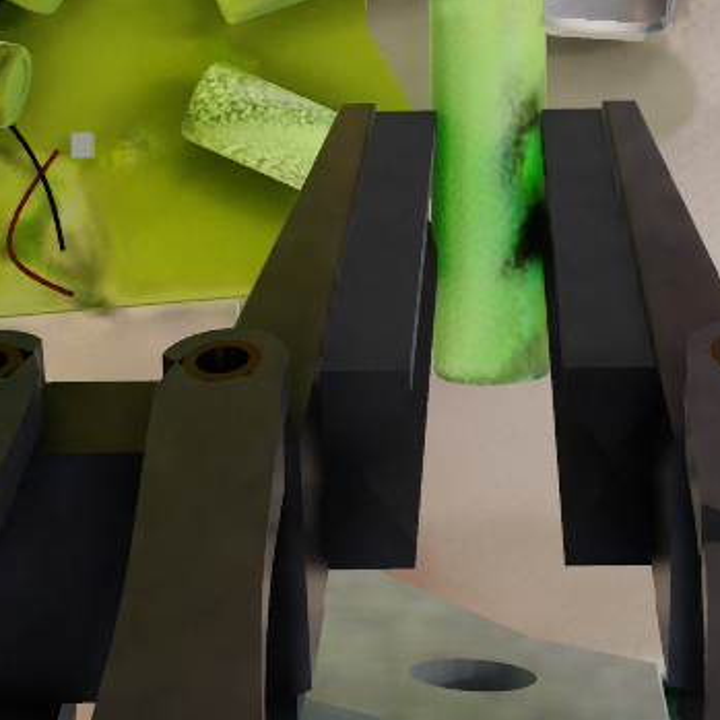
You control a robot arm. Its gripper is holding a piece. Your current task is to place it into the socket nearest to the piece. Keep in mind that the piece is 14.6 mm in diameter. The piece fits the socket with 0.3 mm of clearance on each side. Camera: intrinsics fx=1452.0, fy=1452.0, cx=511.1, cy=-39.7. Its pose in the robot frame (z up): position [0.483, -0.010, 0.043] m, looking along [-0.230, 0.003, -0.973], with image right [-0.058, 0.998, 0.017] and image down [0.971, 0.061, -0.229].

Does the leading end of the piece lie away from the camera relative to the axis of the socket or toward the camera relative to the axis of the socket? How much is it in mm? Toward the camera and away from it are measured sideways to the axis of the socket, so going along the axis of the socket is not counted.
0.2 mm away
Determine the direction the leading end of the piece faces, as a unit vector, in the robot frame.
[0.99, 0.08, -0.14]
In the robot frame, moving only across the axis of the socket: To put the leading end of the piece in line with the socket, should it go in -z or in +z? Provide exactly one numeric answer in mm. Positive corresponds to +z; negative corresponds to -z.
0.2
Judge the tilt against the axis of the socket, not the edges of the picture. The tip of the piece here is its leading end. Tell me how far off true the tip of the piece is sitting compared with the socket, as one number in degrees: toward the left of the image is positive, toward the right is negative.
-4°
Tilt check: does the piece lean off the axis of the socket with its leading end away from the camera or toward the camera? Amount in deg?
8 deg away
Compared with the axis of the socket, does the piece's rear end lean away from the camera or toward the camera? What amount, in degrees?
8 deg toward
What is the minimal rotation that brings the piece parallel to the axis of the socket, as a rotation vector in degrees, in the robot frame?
[0, -8, -4]
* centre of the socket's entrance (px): (472, 674)
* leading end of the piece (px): (492, 374)
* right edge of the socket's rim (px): (537, 678)
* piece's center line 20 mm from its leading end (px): (490, 212)
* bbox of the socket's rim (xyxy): [408, 658, 536, 691]
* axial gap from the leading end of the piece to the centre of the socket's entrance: 34.4 mm
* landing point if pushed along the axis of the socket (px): (474, 674)
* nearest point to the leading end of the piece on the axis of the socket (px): (490, 374)
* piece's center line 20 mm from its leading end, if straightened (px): (502, 212)
